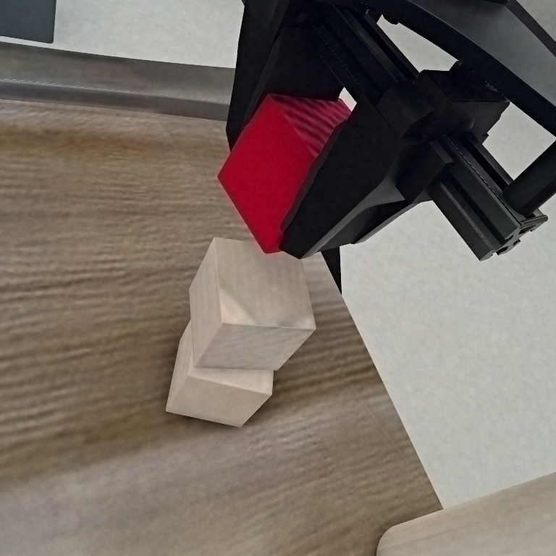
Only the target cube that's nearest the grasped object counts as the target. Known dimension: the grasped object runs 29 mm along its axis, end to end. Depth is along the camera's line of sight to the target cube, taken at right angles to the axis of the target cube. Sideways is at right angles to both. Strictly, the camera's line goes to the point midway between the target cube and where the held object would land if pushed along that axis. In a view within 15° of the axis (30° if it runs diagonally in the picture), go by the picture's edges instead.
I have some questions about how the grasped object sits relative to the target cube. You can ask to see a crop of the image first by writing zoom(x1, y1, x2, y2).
zoom(130, 10, 450, 330)
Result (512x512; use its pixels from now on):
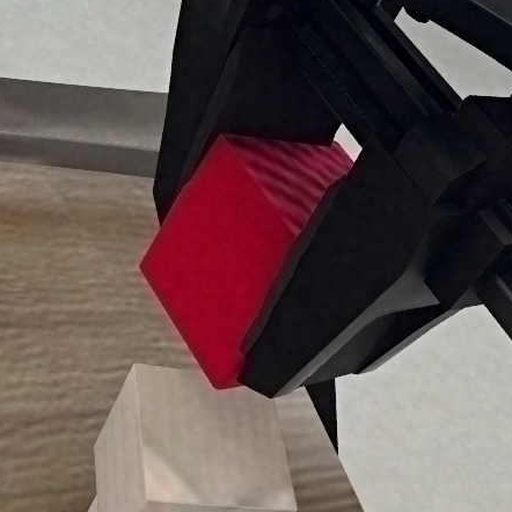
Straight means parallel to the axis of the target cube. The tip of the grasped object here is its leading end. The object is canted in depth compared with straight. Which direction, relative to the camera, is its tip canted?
Toward the camera
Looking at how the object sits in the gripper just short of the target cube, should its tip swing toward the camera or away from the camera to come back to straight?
Its tip should swing 5° away from the camera.
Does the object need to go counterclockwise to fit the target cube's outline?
No
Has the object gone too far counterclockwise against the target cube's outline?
Yes
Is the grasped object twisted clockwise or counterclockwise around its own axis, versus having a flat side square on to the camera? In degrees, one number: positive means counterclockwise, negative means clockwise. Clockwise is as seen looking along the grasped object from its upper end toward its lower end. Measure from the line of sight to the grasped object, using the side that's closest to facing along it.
-33
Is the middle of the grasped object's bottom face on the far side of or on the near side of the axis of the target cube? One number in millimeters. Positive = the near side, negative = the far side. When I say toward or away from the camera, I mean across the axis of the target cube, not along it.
-12.2
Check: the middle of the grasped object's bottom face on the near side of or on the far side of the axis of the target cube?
Far side
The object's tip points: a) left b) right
a
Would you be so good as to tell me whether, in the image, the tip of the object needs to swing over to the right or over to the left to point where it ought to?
It needs to swing 3° over to the right.
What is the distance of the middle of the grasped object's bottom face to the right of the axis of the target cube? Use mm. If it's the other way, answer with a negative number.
-8.2
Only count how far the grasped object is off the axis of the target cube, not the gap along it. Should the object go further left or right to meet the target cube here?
right
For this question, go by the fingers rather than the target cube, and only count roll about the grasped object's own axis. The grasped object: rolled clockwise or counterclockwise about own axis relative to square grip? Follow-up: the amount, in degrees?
2° counterclockwise
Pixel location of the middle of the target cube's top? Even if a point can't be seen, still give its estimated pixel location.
(215, 434)
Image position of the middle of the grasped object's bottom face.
(236, 319)
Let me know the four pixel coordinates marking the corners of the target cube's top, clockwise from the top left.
(133, 359), (272, 380), (300, 510), (146, 499)
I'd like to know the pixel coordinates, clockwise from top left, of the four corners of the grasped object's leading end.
(136, 264), (253, 260), (329, 371), (215, 391)
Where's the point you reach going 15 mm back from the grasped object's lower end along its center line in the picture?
(278, 259)
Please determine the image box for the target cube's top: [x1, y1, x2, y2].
[133, 359, 300, 510]
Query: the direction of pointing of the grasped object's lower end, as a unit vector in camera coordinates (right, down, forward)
[-0.48, 0.58, 0.66]
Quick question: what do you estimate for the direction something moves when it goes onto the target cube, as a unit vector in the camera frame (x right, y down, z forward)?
[-0.39, 0.55, 0.73]
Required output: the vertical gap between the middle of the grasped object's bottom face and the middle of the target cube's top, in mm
15.6
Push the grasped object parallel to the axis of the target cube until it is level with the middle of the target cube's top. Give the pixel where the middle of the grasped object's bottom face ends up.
(204, 371)
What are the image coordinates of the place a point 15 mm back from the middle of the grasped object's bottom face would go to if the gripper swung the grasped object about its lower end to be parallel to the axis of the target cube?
(271, 260)
